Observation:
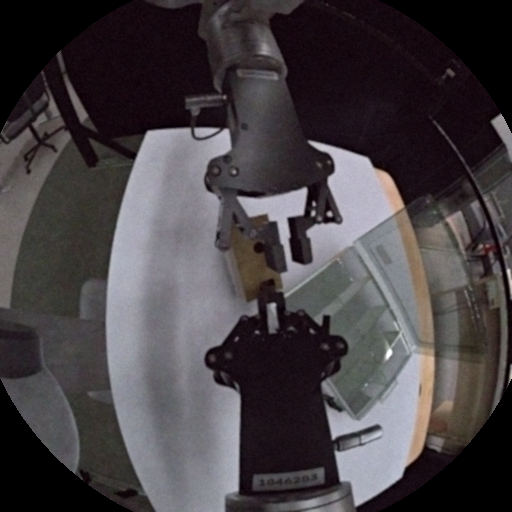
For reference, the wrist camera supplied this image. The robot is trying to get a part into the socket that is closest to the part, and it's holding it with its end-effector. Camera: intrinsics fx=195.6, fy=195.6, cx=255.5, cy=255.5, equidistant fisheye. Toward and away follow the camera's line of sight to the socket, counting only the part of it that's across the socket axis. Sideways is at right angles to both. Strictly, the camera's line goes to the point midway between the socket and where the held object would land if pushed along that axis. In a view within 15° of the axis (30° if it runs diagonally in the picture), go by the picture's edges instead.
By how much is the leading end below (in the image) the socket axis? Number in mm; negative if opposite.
2.2
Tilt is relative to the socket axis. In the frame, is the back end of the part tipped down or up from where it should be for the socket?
down
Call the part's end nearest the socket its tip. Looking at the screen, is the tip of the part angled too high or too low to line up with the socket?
Too high
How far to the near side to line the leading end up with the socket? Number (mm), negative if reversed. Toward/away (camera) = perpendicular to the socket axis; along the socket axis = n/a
-1.9
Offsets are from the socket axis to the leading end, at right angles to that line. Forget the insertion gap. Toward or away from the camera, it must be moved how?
Away from the camera
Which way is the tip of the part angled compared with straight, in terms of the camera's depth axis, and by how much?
Away from the camera, 16°
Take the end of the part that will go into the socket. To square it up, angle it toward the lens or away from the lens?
Toward the lens
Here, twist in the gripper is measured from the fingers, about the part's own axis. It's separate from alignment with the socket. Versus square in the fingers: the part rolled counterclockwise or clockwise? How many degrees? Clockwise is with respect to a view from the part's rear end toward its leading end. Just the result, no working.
2° counterclockwise
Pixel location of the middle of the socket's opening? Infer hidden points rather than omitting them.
(267, 285)
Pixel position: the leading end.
(269, 289)
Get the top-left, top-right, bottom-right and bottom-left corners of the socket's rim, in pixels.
(258, 283), (273, 277), (275, 287), (261, 293)
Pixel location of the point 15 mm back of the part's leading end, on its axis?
(270, 296)
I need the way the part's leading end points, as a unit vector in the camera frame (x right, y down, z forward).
[0.01, -0.29, 0.96]
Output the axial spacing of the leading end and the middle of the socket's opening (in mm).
9.7
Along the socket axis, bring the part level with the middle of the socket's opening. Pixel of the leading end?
(265, 286)
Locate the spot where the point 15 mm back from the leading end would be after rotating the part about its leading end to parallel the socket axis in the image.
(277, 292)
